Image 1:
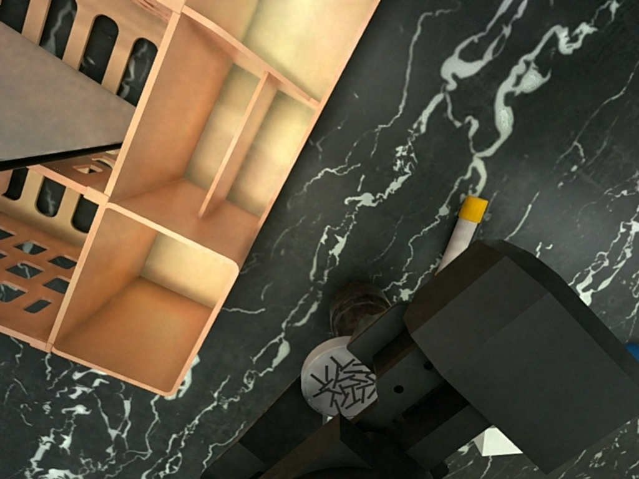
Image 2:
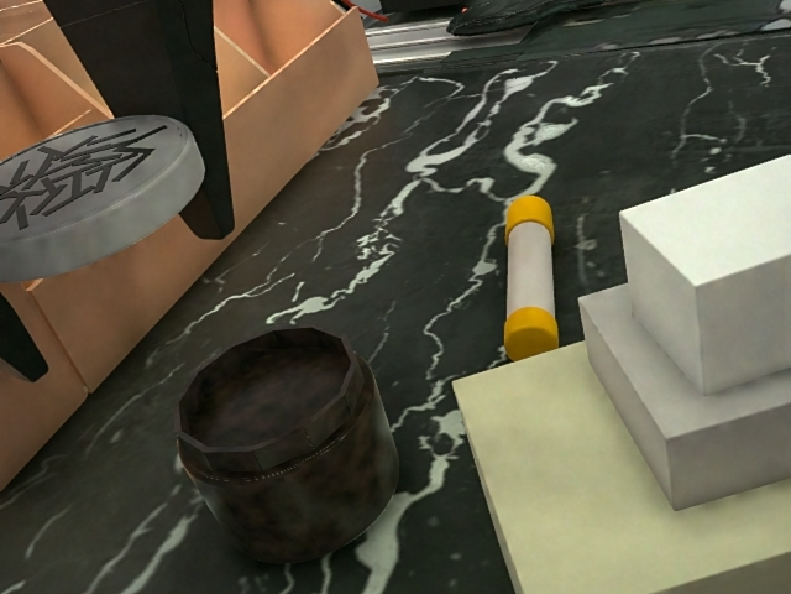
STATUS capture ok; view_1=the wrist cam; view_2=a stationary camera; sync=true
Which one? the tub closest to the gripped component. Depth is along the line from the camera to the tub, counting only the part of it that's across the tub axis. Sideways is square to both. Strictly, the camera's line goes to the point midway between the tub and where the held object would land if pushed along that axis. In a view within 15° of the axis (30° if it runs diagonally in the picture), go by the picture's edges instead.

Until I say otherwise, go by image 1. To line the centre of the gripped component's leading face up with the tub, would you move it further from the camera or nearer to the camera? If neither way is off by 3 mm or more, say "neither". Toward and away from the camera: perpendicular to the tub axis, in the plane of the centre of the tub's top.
further
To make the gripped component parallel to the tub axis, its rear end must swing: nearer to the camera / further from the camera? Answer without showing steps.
nearer
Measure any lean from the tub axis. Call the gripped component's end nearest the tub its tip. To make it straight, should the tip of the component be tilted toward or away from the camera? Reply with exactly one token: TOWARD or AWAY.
AWAY
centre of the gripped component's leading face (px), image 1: (345, 373)
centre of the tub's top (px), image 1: (365, 329)
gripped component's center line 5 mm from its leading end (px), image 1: (347, 379)
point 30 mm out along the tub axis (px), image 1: (373, 357)
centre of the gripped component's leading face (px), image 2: (85, 209)
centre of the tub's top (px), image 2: (263, 382)
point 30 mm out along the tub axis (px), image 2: (211, 268)
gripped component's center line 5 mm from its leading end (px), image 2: (73, 186)
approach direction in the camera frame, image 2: [0.26, 0.81, 0.53]
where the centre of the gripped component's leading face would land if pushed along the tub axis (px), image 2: (184, 396)
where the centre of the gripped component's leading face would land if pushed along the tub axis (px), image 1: (338, 324)
